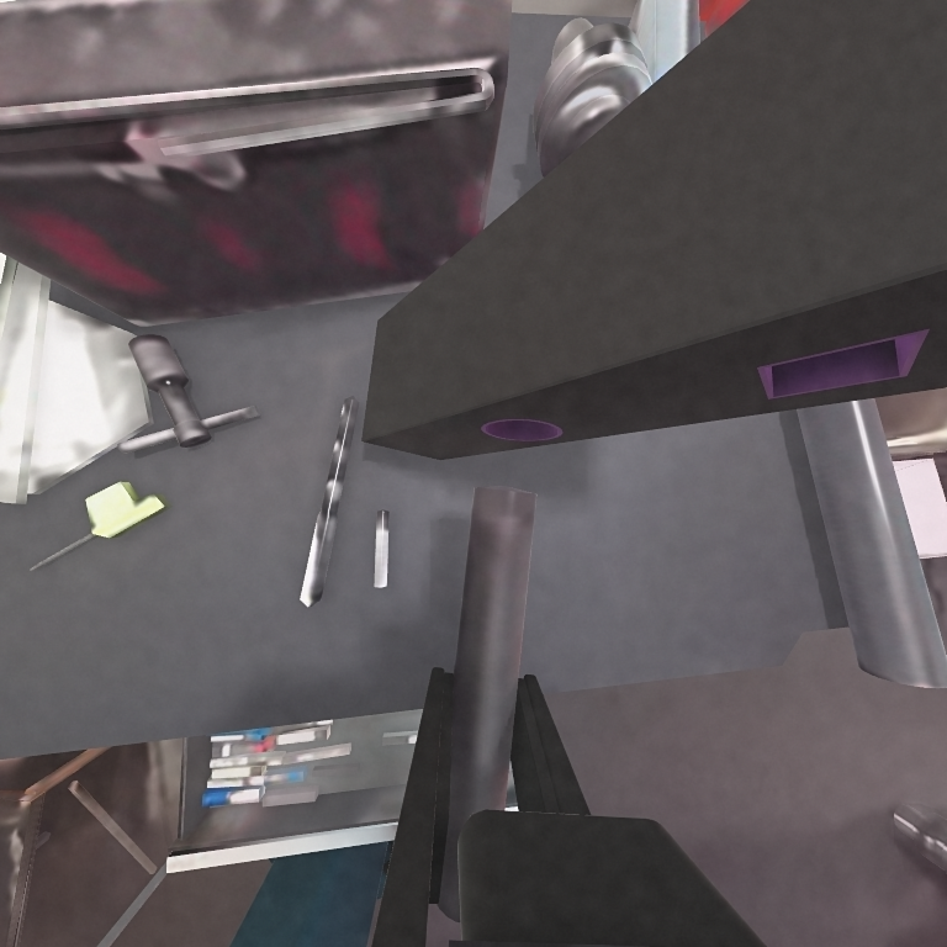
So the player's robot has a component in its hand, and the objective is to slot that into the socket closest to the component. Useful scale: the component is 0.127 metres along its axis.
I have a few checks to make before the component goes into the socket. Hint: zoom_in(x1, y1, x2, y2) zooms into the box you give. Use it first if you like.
zoom_in(360, 330, 740, 710)
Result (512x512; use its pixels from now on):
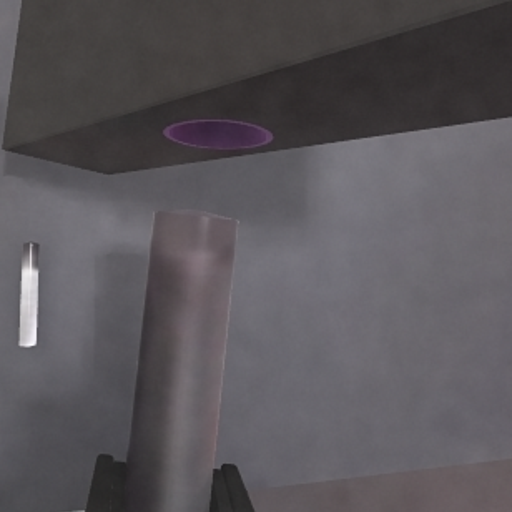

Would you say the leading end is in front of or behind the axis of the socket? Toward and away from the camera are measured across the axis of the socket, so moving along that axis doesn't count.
In front
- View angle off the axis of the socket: 73.4°
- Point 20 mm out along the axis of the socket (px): (213, 211)
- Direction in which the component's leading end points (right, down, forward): [0.11, -0.99, 0.04]
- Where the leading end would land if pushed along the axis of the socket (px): (201, 129)
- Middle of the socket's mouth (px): (217, 136)

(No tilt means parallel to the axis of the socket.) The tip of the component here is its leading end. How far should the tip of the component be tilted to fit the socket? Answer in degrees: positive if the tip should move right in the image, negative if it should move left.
-2.5°

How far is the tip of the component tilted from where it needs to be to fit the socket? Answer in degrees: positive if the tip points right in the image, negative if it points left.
+2.5°
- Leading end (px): (196, 210)
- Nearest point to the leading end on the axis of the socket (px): (213, 213)

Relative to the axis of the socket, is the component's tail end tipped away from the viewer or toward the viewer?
Away
